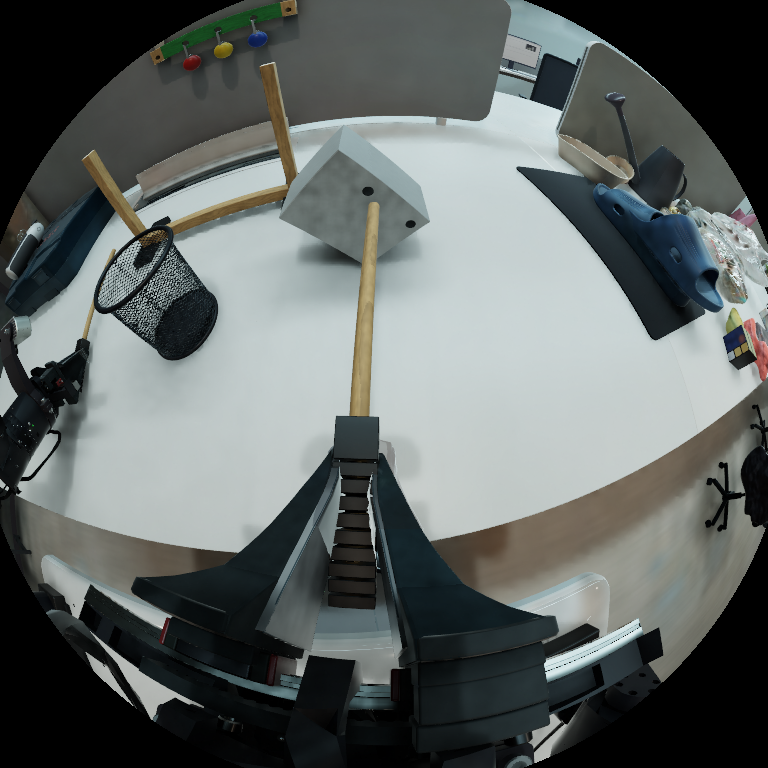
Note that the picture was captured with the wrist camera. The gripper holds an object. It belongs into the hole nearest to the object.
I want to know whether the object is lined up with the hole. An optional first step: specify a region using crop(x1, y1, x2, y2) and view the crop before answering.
crop(320, 140, 420, 240)
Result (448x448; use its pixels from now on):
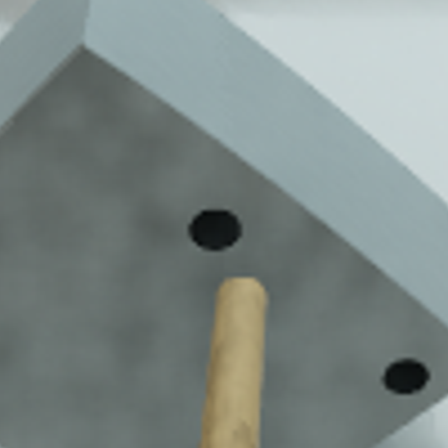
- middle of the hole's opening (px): (215, 229)
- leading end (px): (241, 294)
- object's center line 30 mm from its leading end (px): (233, 393)
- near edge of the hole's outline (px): (214, 208)
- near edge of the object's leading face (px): (241, 273)
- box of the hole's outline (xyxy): [189, 209, 241, 250]
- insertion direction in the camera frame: [-0.05, -0.94, 0.34]
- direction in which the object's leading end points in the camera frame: [0.02, -0.91, 0.41]
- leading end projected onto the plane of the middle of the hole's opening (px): (239, 241)
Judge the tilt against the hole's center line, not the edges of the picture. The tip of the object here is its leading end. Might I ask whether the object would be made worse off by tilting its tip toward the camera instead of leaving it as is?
No
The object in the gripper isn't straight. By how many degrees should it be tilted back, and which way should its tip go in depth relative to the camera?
5°, tip toward the camera
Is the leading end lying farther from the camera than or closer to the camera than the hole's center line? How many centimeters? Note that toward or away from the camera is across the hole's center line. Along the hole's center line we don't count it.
farther, 0.26 cm
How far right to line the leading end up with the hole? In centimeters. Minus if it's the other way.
-0.40
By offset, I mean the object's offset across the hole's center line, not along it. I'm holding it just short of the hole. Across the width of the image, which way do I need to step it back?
To the left.
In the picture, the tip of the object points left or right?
right
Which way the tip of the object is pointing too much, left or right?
It points too much to the right.
